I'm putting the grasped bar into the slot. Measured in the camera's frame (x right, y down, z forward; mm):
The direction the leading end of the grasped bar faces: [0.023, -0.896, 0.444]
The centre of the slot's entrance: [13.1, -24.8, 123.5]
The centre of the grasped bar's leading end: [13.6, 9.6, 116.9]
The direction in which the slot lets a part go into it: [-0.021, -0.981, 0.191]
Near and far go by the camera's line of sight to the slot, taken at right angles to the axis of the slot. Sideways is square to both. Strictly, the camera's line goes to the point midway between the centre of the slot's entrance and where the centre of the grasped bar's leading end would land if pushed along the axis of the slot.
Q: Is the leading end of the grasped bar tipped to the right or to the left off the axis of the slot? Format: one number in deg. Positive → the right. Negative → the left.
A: 1
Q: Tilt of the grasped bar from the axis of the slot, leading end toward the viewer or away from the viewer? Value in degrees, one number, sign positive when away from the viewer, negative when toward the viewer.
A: 16
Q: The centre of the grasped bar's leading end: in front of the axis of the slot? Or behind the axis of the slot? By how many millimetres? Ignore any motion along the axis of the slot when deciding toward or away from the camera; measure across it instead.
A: 0 mm
